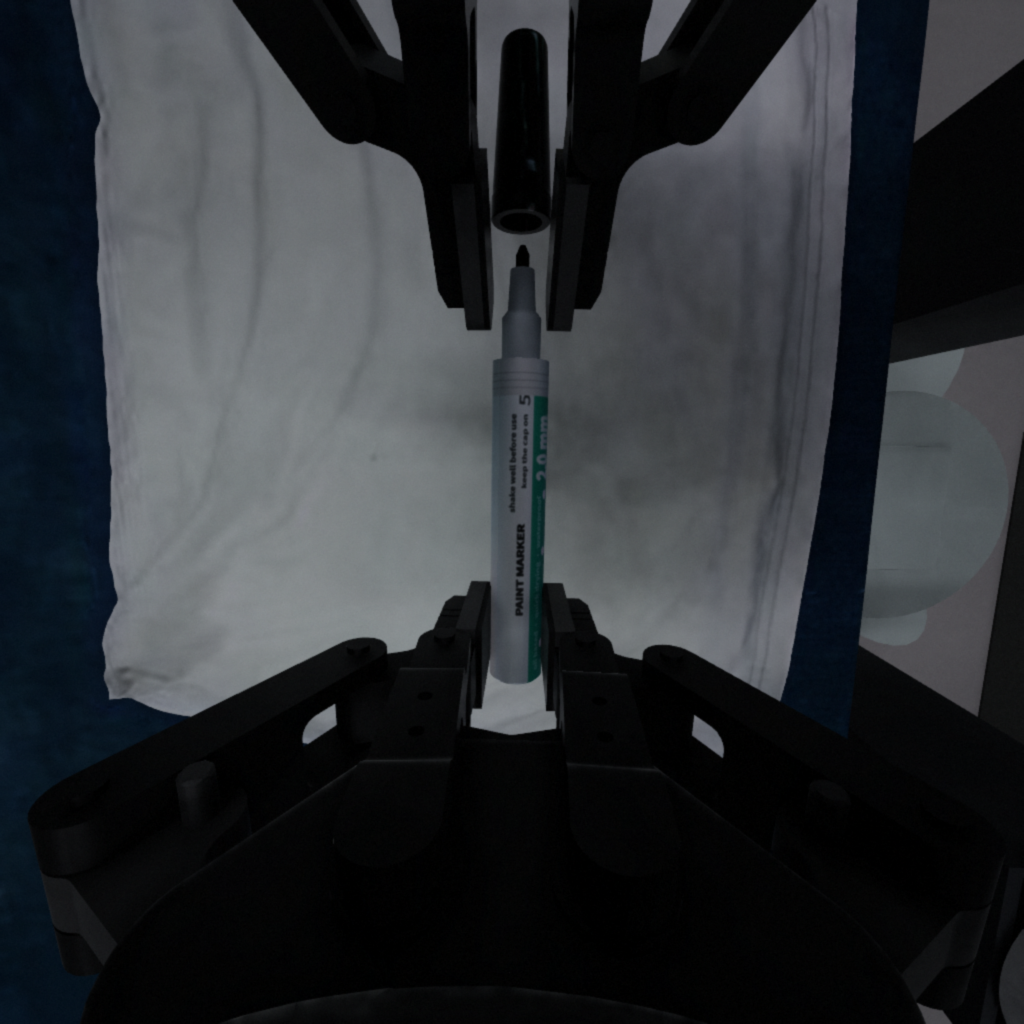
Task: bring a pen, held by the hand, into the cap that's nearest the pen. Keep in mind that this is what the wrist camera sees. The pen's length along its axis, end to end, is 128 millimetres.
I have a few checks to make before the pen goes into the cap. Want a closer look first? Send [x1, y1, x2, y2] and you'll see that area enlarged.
[420, 180, 620, 380]
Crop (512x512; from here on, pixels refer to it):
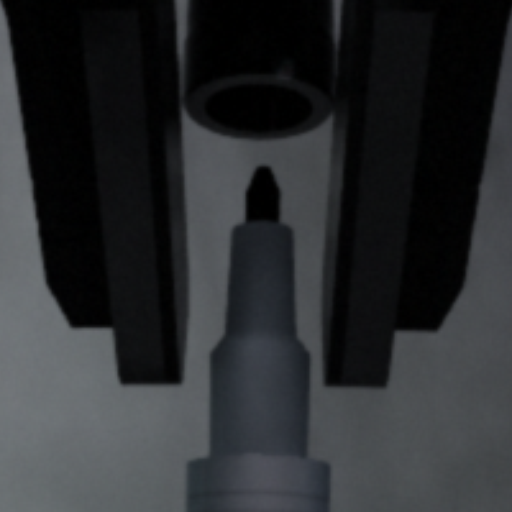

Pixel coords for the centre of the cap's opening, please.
(258, 108)

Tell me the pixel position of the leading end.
(263, 167)

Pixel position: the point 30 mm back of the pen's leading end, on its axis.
(258, 451)

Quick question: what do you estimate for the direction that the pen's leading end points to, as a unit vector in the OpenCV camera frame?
[0.02, -0.99, -0.15]

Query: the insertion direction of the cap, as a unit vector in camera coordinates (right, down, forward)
[0.02, -0.99, -0.14]

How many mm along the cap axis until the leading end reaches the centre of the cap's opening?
5.3 mm

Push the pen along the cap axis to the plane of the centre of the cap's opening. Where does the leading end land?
(264, 116)

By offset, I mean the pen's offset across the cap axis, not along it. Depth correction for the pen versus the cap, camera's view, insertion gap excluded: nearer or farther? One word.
nearer

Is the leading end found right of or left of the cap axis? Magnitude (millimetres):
Right, 0.7 mm
